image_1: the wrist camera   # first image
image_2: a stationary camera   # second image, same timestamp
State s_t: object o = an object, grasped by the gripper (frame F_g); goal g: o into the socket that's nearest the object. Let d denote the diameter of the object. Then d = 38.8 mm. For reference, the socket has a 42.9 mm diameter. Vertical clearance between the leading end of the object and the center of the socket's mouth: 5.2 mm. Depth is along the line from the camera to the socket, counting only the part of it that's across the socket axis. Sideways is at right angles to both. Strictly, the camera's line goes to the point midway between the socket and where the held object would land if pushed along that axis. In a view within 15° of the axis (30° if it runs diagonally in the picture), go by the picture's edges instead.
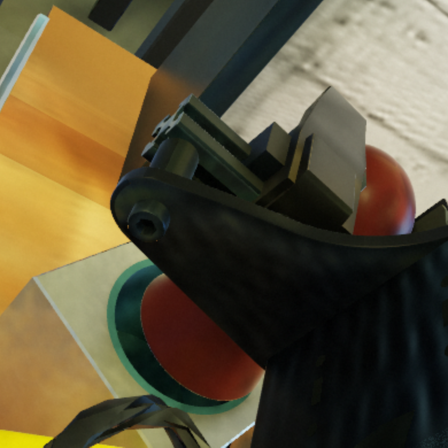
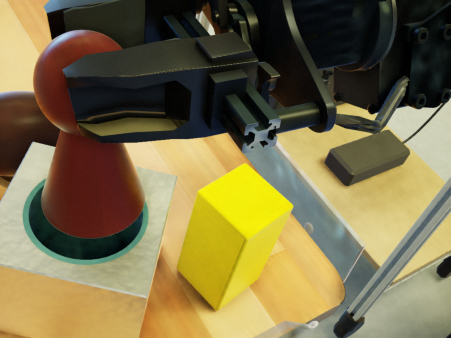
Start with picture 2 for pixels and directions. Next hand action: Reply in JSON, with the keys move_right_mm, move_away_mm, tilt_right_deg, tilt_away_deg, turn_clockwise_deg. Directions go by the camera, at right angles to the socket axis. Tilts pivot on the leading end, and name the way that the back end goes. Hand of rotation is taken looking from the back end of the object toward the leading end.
{"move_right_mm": -2.2, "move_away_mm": -3.0, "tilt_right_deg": 5, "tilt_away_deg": -1, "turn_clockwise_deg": 0}
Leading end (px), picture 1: (203, 335)
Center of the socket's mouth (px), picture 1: (189, 332)
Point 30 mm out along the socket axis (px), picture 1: (253, 274)
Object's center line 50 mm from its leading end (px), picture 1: (329, 225)
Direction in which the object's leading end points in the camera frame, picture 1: [-0.68, 0.58, 0.45]
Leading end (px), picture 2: (94, 198)
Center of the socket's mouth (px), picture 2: (87, 212)
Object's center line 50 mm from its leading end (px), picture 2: (86, 97)
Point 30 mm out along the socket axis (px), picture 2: (90, 160)
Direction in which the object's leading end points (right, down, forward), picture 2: [-0.13, 0.68, 0.72]
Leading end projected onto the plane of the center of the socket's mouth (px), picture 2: (93, 206)
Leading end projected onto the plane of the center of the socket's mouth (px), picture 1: (192, 344)

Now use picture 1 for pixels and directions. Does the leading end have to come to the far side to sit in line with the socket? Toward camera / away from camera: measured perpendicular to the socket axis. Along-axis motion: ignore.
Yes

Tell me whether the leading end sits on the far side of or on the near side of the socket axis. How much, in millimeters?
Near side, 2.0 mm
